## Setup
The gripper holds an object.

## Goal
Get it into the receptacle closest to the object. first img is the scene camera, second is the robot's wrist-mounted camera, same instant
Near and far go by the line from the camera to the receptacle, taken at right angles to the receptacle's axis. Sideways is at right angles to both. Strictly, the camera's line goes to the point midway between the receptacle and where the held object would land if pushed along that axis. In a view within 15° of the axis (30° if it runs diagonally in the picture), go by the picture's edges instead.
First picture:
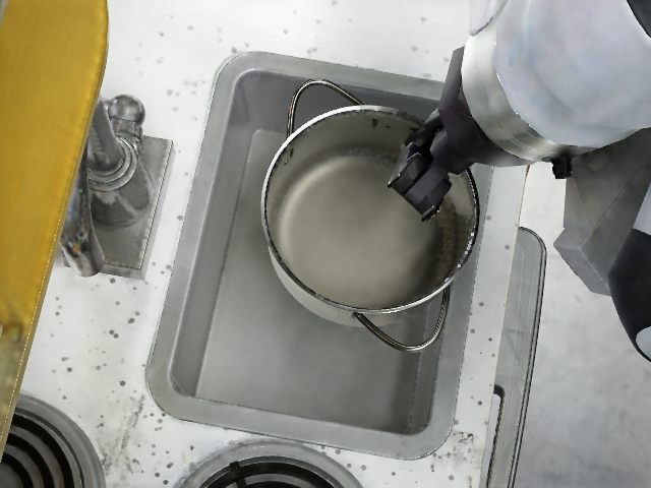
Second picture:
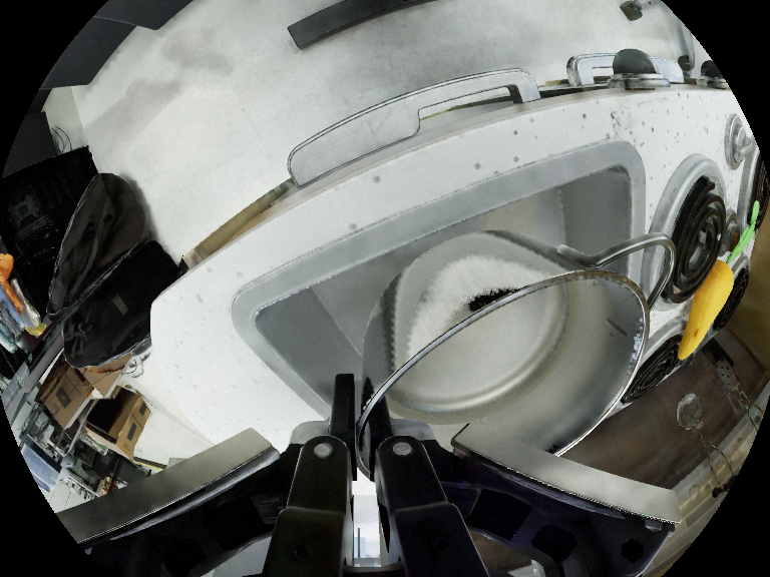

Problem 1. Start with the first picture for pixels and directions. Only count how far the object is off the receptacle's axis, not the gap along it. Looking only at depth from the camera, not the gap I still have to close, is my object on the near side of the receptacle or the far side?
It's on the far side.

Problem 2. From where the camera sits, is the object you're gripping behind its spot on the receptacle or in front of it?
Behind

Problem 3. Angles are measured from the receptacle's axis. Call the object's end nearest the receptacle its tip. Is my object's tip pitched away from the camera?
Yes.

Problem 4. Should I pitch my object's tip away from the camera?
No.

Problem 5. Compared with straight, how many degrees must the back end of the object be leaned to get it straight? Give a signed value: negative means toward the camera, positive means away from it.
+4.8°

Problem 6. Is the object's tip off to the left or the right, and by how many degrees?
The left, 2.9°

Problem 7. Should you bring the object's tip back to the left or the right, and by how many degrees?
The right, 2.9°

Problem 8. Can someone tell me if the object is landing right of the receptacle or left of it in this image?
It's landing right of it.

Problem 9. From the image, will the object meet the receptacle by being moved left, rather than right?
Yes

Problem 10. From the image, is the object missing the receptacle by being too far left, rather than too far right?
No
